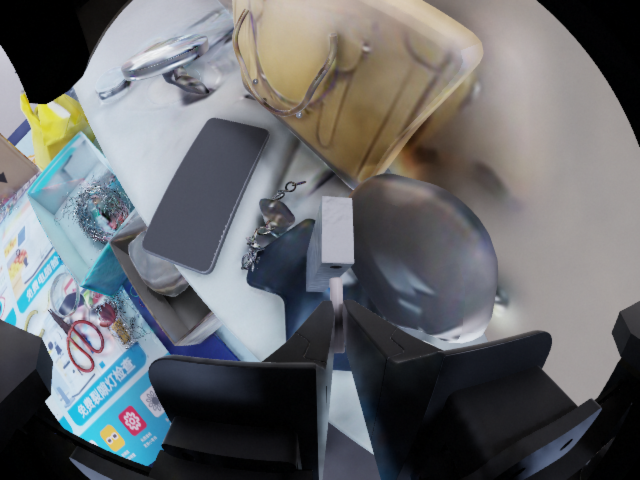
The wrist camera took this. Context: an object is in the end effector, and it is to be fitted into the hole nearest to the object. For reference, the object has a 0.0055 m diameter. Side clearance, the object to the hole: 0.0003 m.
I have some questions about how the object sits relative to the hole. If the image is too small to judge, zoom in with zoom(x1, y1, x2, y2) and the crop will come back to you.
zoom(300, 230, 400, 330)
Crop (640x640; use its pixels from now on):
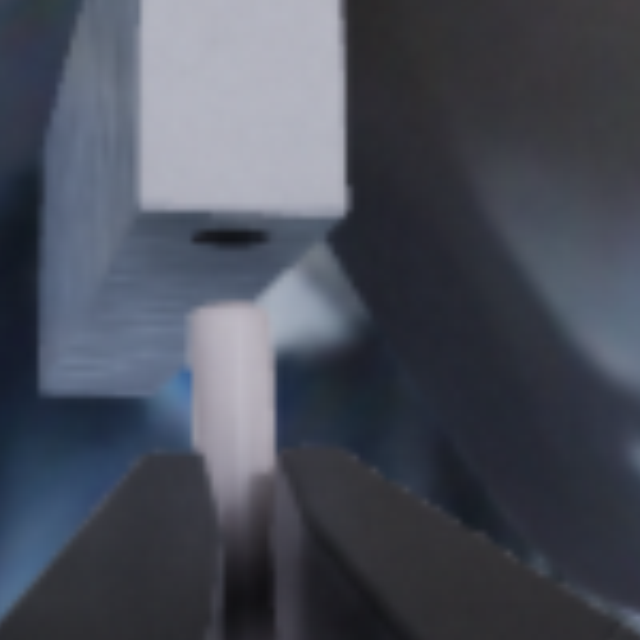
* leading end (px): (229, 310)
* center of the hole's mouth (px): (232, 238)
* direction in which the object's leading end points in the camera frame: [-0.01, -0.92, 0.40]
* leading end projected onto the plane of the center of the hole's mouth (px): (229, 222)
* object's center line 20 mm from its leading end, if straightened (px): (229, 599)
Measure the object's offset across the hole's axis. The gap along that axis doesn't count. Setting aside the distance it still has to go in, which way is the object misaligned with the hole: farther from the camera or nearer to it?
Nearer
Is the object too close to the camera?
Yes.
